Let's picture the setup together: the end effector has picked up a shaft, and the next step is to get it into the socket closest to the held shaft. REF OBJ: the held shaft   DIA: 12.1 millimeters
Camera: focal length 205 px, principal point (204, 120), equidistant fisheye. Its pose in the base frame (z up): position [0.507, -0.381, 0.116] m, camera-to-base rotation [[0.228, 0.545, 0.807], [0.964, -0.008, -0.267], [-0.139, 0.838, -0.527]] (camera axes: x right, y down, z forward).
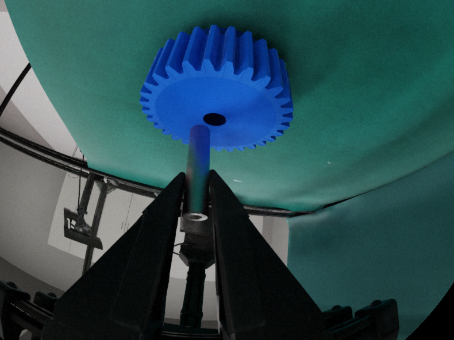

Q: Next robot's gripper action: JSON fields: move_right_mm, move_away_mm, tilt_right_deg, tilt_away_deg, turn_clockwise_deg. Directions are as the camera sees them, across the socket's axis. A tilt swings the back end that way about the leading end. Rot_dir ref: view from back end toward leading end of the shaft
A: {"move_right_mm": 7.8, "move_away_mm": 0.1, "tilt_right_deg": -5, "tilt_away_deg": 14, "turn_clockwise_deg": 0}
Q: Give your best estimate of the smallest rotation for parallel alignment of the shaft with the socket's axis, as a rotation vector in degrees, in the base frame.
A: [9, 12, 0]
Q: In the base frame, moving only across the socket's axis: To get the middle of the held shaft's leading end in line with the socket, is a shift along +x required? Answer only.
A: Yes
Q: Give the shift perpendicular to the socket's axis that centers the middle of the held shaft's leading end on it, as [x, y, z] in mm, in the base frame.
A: [2.4, 7.4, 0.0]
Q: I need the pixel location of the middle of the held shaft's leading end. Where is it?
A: (200, 131)
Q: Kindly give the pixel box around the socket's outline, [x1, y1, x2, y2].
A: [203, 113, 225, 125]
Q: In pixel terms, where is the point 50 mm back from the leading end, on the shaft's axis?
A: (195, 210)
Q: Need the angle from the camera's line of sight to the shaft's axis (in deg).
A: 47°
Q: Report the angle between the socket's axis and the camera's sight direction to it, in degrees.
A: 58°
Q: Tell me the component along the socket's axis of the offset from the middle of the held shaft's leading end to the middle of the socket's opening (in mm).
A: 9.7 mm
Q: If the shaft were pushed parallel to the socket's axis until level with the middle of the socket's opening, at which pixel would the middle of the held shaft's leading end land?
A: (202, 117)
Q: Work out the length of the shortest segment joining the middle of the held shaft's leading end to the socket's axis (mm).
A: 7.8 mm
